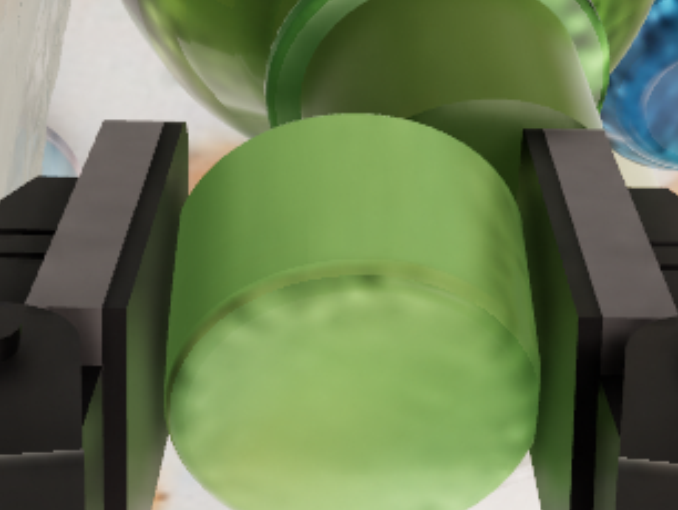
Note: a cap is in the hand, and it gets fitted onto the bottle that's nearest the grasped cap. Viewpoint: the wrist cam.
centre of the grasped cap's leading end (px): (349, 250)
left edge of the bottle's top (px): (320, 252)
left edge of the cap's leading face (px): (176, 276)
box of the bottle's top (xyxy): [319, 99, 622, 331]
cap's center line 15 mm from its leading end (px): (354, 388)
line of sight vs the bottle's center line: 44.3°
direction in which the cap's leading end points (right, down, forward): [-0.04, -0.48, 0.88]
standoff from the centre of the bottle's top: 1.8 mm
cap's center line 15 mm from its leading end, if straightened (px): (371, 390)
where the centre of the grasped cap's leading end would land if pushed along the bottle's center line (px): (346, 235)

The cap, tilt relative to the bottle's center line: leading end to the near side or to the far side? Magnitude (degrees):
far side, 2.1°

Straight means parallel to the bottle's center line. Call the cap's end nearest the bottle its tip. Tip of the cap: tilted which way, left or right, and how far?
4.9° to the right

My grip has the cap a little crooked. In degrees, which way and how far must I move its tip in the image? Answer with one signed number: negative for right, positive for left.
4.9°
